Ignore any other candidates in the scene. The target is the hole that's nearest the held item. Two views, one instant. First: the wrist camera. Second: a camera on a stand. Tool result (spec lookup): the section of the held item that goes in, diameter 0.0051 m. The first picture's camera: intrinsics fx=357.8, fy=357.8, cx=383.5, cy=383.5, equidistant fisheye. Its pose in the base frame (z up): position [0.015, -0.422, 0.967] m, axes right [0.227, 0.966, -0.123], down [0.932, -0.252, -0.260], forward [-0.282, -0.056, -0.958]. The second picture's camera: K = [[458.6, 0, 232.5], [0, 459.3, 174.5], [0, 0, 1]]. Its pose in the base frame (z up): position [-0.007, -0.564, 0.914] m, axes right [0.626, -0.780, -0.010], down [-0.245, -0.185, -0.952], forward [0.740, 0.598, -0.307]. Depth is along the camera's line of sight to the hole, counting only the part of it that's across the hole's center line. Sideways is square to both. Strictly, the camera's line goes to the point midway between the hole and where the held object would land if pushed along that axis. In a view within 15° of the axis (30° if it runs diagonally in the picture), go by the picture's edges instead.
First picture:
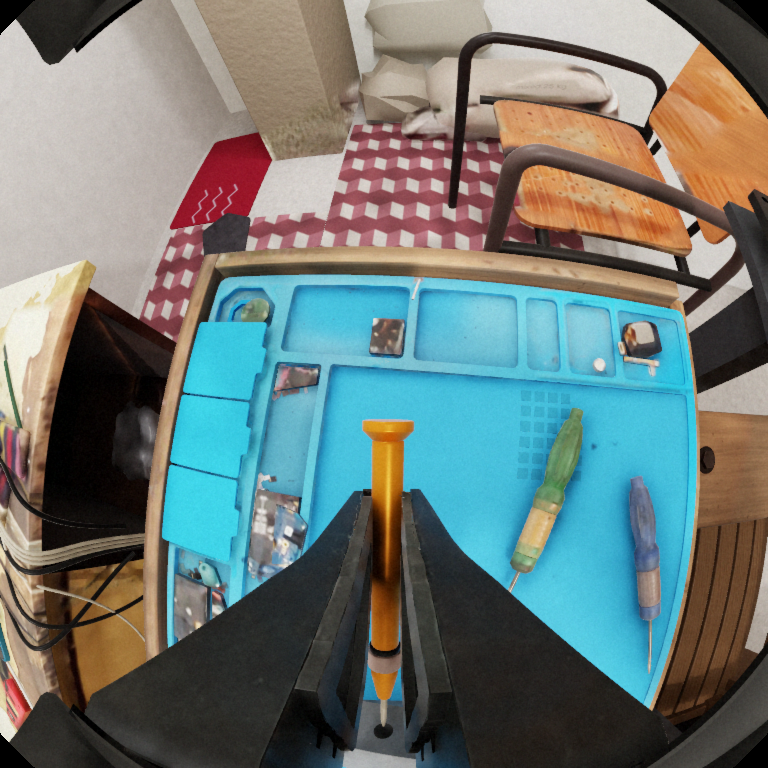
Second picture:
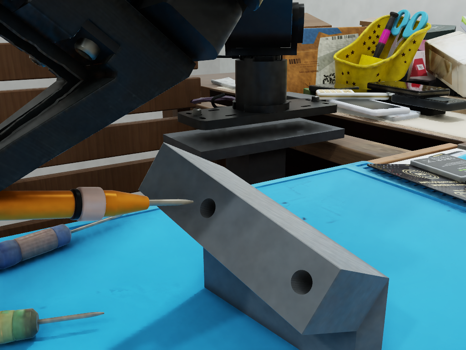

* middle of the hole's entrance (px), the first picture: (383, 730)
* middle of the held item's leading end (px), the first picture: (383, 725)
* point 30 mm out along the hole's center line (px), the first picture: (362, 698)
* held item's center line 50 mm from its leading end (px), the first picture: (385, 626)
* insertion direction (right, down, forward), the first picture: [0.22, 0.96, 0.20]
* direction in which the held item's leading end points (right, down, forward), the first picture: [-0.01, 1.00, -0.05]
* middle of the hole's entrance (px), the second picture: (207, 208)
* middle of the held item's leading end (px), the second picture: (192, 201)
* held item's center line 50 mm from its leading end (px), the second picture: (46, 204)
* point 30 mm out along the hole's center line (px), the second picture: (147, 191)
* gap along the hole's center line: 6.8 mm
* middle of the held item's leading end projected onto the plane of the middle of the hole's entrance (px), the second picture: (205, 205)
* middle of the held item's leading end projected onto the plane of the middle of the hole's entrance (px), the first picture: (387, 732)

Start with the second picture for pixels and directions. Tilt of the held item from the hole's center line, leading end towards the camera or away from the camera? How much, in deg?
towards, 14°

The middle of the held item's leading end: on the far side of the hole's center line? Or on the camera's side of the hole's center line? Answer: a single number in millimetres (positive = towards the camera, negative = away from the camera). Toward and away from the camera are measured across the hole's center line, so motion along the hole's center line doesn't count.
-1.6

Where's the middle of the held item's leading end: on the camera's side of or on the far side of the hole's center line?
far side

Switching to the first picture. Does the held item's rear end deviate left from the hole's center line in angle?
no

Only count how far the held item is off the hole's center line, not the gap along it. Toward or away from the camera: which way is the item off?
Toward the camera

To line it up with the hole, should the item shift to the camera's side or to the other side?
the other side
